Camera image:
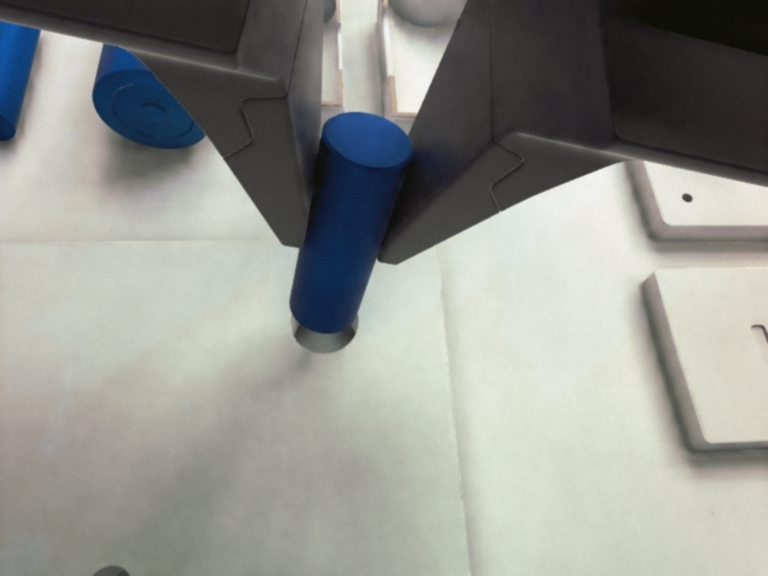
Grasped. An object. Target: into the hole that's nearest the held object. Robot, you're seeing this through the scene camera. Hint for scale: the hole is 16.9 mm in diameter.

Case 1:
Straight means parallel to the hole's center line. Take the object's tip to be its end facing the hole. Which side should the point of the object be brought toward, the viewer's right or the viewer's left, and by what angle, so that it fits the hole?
The viewer's right, 10°
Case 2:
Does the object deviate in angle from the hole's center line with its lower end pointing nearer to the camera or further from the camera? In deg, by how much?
nearer, 11 degrees
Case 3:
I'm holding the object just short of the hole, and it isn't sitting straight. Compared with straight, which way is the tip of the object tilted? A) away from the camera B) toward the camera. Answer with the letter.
B
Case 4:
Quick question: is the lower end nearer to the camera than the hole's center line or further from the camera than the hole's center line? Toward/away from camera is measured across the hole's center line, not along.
nearer
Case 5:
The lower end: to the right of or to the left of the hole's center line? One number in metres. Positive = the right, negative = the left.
0.000
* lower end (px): (323, 306)
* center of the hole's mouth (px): (324, 321)
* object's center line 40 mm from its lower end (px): (357, 178)
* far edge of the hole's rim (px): (323, 290)
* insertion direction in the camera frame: [-0.08, 0.45, 0.89]
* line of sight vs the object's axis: 37 degrees
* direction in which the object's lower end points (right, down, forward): [-0.23, 0.61, 0.76]
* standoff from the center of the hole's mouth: 0.013 m
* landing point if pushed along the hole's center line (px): (324, 328)
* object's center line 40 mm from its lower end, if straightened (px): (319, 209)
